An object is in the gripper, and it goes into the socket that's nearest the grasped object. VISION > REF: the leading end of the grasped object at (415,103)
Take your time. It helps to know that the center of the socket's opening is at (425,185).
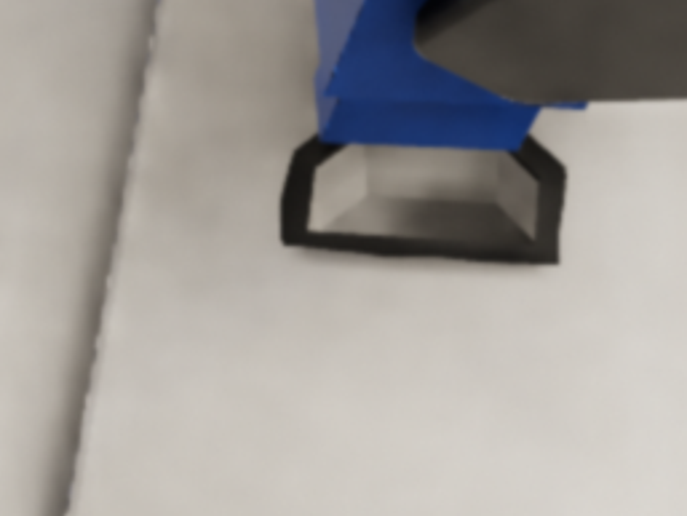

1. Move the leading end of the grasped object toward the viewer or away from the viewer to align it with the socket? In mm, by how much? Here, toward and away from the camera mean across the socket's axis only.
toward, 4.1 mm
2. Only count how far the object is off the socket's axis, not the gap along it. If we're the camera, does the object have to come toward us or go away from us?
toward us
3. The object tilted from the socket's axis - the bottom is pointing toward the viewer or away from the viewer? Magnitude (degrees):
toward, 0.1°
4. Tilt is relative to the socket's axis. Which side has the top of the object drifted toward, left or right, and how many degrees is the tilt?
Right, 15.7°
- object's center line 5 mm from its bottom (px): (431,70)
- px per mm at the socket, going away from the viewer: 10.6
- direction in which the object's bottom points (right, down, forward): [-0.29, 0.55, 0.79]
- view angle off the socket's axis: 30.2°
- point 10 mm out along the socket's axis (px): (423,120)
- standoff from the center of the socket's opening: 6.1 mm
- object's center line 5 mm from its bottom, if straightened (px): (413,69)
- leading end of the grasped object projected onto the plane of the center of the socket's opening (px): (416,142)
